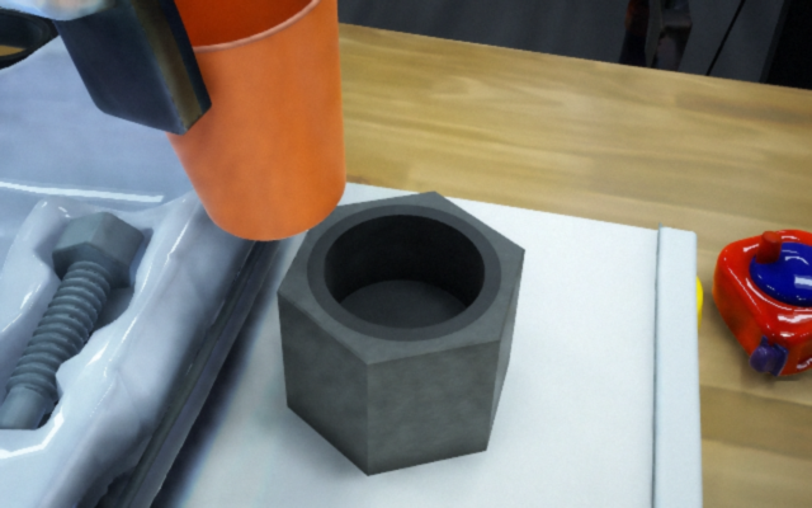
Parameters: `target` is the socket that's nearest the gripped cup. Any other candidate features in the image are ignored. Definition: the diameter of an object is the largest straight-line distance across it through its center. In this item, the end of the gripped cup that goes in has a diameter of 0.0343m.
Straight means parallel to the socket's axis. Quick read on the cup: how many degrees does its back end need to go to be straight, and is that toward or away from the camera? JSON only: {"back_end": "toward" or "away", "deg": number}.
{"back_end": "away", "deg": 5}
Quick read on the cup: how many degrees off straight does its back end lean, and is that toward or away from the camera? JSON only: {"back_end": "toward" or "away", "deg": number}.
{"back_end": "toward", "deg": 5}
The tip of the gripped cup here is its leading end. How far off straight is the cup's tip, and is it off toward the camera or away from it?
5°, away from the camera
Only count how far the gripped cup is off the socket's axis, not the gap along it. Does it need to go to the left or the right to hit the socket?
right
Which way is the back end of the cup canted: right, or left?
It's canted left.
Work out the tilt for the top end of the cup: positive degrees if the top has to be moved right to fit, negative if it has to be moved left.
+7°
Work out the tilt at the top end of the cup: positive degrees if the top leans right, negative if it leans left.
-7°
